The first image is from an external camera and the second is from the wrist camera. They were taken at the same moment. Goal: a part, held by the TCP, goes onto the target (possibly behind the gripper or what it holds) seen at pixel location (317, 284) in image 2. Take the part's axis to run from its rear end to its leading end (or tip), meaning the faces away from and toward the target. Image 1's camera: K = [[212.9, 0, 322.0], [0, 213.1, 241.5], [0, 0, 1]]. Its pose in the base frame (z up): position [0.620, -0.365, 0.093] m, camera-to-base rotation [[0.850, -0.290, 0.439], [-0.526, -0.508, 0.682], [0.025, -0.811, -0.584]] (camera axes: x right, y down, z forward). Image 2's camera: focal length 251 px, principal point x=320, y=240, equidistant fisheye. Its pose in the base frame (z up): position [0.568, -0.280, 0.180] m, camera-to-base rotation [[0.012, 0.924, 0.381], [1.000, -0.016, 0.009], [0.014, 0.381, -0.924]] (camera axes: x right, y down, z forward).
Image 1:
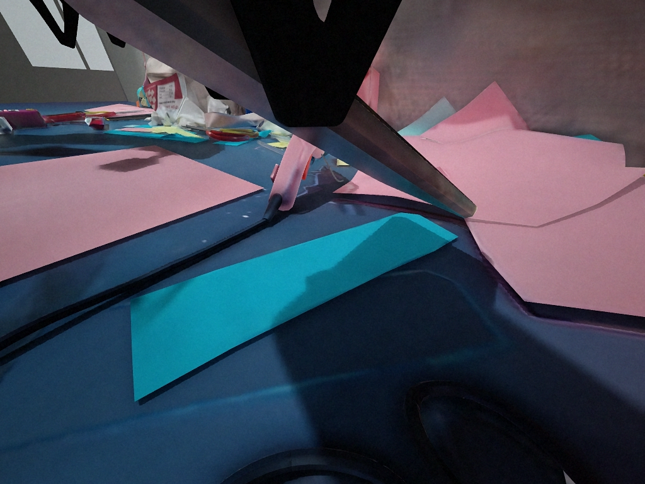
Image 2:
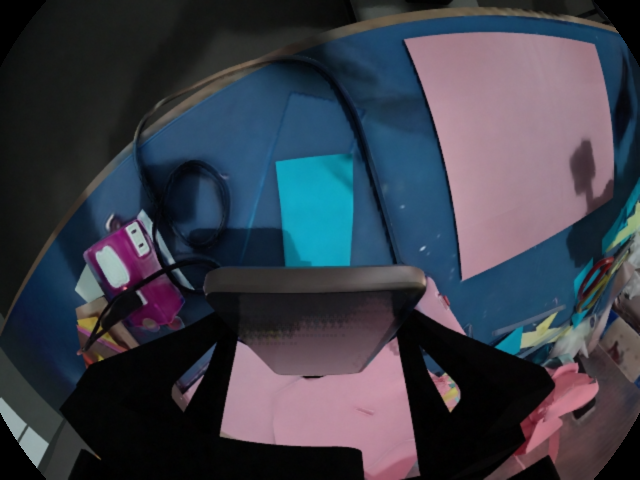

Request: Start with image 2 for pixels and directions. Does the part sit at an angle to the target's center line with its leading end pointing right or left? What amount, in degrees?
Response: Left, 1°
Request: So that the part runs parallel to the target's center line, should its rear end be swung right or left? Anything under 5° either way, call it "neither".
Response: neither
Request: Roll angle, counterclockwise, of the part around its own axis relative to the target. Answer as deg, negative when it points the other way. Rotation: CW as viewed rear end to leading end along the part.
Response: 0
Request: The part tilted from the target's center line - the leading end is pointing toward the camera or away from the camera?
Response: Toward
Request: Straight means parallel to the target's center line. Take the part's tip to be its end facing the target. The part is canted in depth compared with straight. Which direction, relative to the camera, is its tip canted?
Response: Toward the camera
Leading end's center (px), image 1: x=336, y=151
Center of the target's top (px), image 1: x=330, y=261
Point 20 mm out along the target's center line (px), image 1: x=331, y=235
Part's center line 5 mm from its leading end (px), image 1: x=341, y=140
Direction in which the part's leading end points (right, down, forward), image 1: [-0.41, 0.86, 0.31]
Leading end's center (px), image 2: x=317, y=341
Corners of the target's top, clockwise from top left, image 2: x=275, y=156, x=354, y=155, x=344, y=363, x=293, y=364
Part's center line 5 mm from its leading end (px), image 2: x=317, y=349
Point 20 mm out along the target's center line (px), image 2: x=317, y=298
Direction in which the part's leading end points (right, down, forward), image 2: [-0.02, -0.77, 0.64]
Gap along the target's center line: 6.60 cm
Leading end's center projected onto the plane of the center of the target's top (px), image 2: x=317, y=284
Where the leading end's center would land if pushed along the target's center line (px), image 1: x=329, y=261
